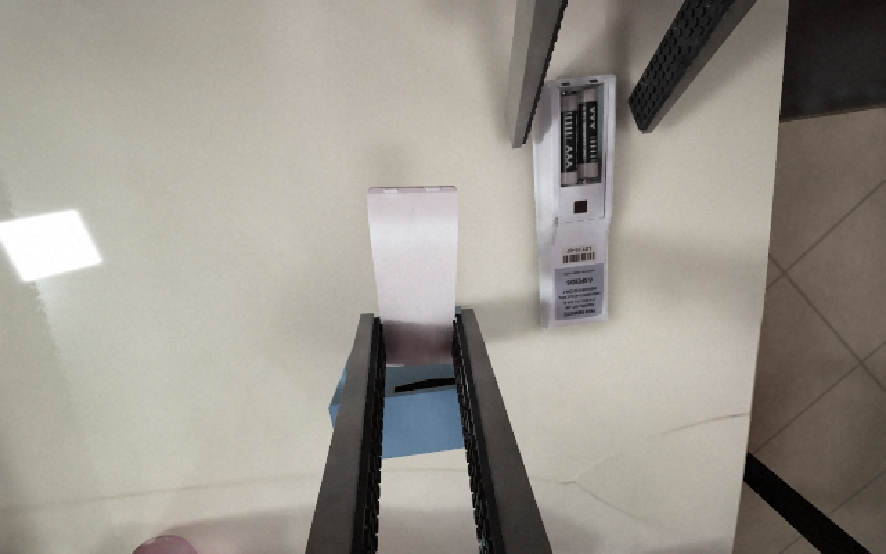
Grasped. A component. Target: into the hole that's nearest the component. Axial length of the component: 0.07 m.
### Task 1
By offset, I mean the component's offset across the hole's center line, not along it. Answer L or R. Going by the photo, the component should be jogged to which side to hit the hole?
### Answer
R
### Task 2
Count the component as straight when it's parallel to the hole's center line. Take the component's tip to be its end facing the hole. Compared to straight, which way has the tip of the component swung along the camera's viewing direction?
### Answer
Away from the camera
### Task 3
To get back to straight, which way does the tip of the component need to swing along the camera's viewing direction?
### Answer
Toward the camera
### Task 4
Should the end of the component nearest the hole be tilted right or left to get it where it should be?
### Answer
right
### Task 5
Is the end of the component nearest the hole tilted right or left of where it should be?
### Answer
left
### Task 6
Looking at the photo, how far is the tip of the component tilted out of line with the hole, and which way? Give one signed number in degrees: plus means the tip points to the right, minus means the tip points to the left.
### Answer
-4°
